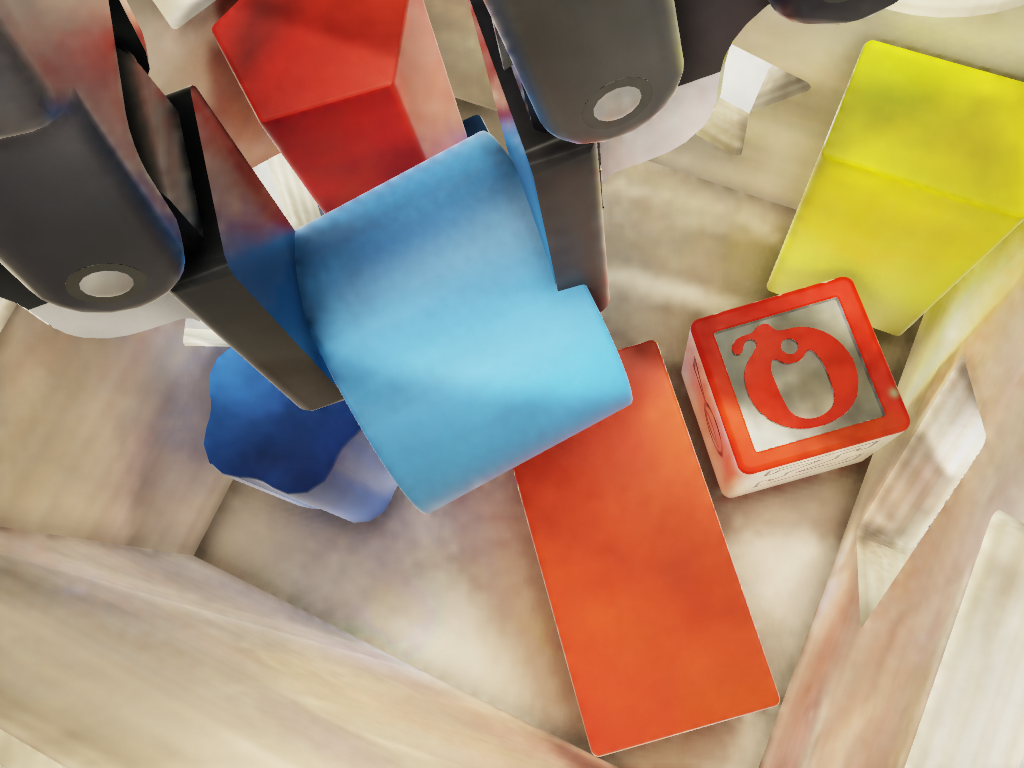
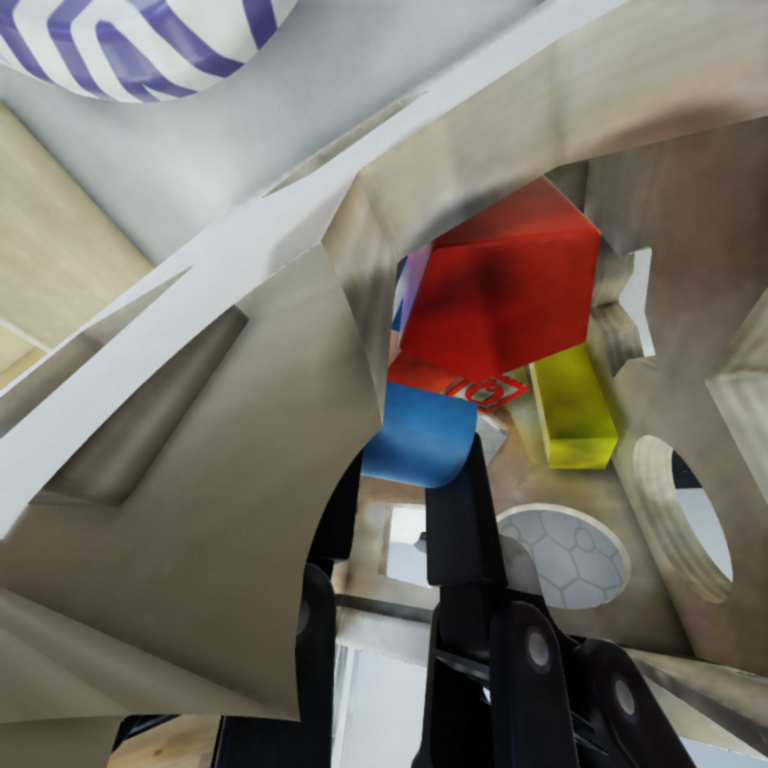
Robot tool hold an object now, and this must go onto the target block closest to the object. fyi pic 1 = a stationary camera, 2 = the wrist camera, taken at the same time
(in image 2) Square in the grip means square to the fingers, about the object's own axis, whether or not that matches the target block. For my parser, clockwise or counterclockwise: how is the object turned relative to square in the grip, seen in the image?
counterclockwise
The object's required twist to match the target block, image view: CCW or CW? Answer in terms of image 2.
CW
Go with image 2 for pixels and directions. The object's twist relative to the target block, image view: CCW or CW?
CCW
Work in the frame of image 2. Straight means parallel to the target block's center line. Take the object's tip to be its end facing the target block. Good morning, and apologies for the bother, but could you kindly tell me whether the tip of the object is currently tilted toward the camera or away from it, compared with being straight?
Toward
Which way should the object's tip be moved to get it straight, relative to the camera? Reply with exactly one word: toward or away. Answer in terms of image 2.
away
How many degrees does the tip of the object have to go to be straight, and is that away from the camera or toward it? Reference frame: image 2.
4°, away from the camera
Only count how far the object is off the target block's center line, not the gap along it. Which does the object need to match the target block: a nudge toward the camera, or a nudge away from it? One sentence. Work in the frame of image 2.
It needs a nudge away from the camera.
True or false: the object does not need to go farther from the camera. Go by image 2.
False
